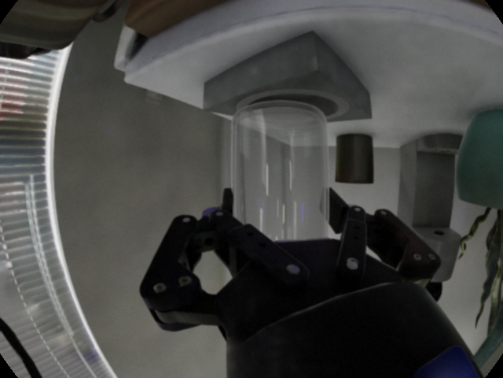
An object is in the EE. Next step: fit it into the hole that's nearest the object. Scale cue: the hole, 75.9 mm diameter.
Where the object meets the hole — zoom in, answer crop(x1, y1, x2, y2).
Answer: crop(150, 90, 360, 300)
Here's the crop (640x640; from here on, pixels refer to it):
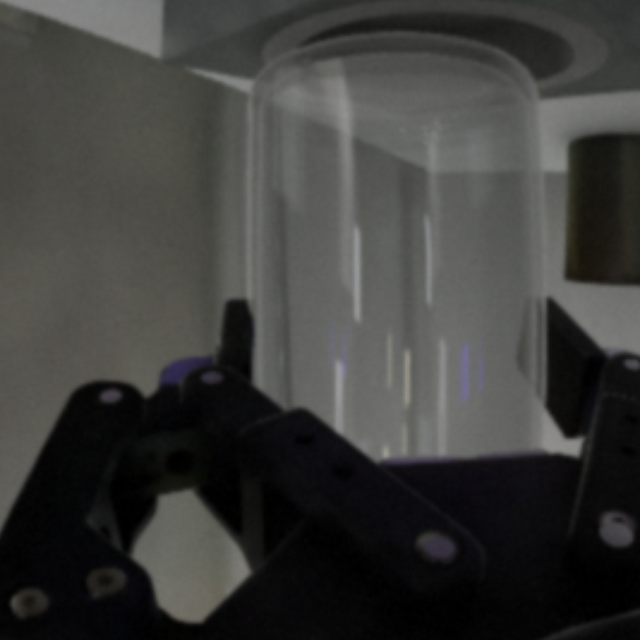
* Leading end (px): [392, 78]
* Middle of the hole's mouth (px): [435, 60]
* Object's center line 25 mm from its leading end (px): [395, 171]
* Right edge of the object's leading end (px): [523, 77]
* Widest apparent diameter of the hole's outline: 281 px
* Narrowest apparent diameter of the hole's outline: 80 px
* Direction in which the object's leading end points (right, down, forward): [-0.01, -1.00, -0.03]
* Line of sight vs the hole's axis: 74°
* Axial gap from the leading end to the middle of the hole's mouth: 0.66 cm
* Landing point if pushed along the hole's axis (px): [391, 54]
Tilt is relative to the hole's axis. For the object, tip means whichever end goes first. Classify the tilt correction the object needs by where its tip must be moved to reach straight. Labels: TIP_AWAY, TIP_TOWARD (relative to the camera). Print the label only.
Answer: TIP_TOWARD
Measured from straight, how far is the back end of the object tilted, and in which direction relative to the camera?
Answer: 4°, toward the camera
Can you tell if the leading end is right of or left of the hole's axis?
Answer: Left
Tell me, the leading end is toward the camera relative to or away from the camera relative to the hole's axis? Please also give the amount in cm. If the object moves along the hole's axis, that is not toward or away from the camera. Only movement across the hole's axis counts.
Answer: Hard to tell from this view: somewhere between 1.10 cm toward and 0.10 cm toward. A closer look or another angle would help.
